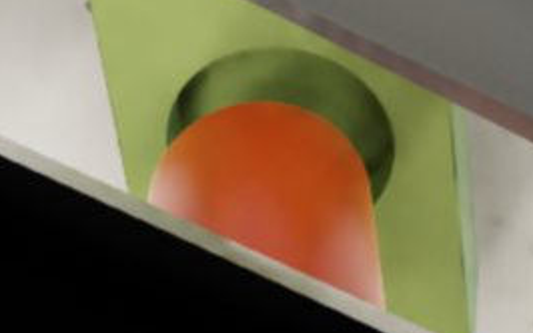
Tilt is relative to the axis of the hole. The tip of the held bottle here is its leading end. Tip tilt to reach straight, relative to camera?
12° toward the camera.
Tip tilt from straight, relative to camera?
12° away from the camera.
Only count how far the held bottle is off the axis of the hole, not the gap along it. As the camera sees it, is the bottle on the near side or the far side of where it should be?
the far side
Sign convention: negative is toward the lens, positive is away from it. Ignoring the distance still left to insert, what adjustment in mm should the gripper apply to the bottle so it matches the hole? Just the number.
-6
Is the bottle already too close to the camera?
No
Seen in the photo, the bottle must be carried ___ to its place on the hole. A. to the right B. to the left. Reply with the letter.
A
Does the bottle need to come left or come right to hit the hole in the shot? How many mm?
Right, 1 mm
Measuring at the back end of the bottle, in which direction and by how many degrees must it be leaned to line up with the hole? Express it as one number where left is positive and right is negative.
+9°
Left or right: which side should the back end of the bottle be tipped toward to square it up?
Left
